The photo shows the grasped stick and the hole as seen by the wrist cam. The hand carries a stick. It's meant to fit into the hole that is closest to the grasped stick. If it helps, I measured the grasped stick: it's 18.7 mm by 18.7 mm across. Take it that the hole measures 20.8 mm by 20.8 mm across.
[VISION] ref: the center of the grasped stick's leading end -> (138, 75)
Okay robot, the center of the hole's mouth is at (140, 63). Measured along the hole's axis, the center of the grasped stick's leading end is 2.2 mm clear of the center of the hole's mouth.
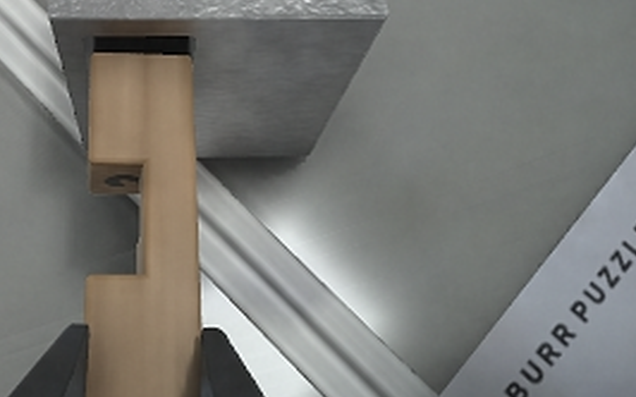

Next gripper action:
Turn the stick 6 degrees counterclockwise, as seen from its back end. Then slide it straight in.
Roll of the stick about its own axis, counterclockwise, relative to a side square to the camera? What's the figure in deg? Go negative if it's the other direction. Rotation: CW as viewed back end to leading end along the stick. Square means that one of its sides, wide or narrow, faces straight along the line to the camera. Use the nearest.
-4
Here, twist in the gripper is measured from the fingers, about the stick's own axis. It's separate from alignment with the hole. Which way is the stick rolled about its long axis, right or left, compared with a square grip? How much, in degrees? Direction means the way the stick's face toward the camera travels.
right, 6 degrees
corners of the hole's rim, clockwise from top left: (81, 36), (196, 36), (191, 87), (91, 88)
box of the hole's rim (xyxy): [81, 36, 196, 88]
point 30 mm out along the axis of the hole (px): (139, 212)
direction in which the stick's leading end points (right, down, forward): [-0.02, -0.93, 0.36]
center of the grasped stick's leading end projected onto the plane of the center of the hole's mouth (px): (138, 64)
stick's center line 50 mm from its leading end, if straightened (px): (137, 340)
